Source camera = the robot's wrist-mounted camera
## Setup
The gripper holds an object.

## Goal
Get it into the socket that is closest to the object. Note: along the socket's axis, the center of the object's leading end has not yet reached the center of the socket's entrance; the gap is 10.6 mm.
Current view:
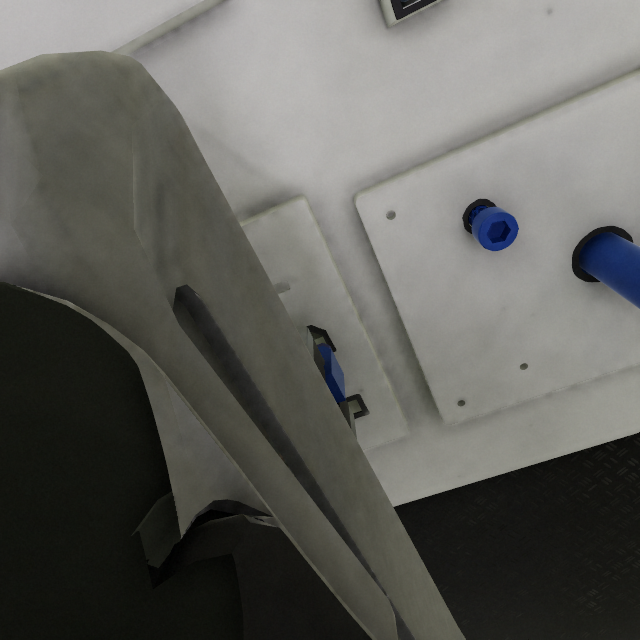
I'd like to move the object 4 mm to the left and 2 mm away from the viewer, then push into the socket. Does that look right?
Yes. It's already straight, so go ahead.
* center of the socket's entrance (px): (303, 346)
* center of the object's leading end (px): (311, 356)
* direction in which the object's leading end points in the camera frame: [0.01, -0.46, 0.89]
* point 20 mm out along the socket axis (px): (301, 373)
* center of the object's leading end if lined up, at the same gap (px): (302, 360)
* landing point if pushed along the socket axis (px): (312, 342)
